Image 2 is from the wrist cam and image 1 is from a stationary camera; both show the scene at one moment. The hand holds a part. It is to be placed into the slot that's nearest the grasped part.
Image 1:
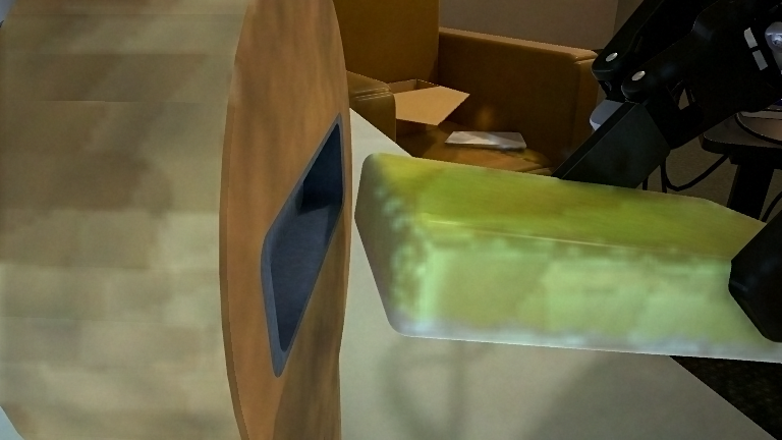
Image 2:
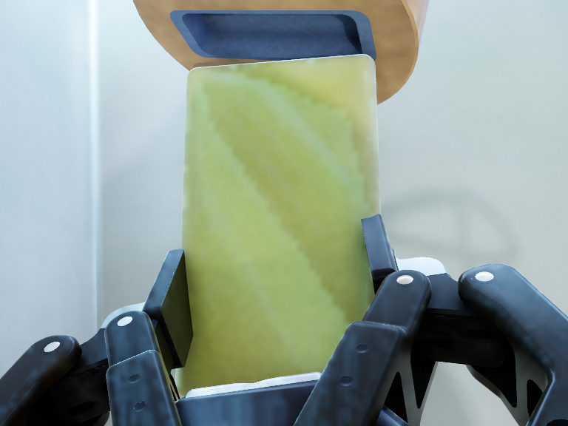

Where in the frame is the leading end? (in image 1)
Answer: (372, 224)

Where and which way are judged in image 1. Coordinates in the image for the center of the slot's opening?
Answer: (316, 216)

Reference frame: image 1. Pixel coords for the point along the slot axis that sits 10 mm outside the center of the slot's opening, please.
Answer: (361, 217)

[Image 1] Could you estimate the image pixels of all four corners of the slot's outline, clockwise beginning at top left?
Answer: (339, 118), (343, 201), (282, 363), (267, 243)

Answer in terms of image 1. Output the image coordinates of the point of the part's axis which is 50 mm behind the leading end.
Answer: (566, 246)

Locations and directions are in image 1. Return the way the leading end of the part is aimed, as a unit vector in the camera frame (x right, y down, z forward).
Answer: [-0.97, -0.11, -0.21]

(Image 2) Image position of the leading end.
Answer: (281, 71)

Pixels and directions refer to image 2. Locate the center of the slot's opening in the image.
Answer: (270, 37)

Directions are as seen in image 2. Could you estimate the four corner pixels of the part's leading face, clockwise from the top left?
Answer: (187, 65), (371, 49), (371, 77), (205, 89)

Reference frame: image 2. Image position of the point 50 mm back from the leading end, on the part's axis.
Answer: (282, 203)

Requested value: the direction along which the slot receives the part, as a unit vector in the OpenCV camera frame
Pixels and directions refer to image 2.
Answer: [0.26, -0.91, 0.31]

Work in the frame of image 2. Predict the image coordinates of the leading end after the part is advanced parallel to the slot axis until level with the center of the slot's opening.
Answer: (289, 46)

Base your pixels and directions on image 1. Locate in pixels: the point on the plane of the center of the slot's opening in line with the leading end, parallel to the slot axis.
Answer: (323, 222)

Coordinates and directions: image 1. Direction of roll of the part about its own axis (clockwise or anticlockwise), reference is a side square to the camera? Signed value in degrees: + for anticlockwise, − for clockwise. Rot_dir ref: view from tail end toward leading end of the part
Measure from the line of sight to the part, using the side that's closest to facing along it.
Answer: +17.8

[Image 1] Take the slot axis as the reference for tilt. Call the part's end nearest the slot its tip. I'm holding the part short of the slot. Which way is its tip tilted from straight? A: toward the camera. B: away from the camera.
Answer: A

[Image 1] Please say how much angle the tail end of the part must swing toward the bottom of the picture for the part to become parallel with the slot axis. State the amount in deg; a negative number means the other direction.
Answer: -4.9

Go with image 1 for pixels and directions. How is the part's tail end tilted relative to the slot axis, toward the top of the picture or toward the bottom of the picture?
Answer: Down

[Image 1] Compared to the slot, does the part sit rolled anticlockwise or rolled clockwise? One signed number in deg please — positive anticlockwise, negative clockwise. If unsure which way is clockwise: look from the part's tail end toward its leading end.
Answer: -9.1

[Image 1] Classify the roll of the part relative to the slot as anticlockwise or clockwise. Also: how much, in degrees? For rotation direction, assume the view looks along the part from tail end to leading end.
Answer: Clockwise, 9.1°

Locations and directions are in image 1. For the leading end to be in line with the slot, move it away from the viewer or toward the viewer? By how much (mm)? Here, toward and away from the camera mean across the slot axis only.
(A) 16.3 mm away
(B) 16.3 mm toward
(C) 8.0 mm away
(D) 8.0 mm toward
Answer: D

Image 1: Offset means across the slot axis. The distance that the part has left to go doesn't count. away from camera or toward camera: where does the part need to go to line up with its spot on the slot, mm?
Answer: toward camera, 8.0 mm
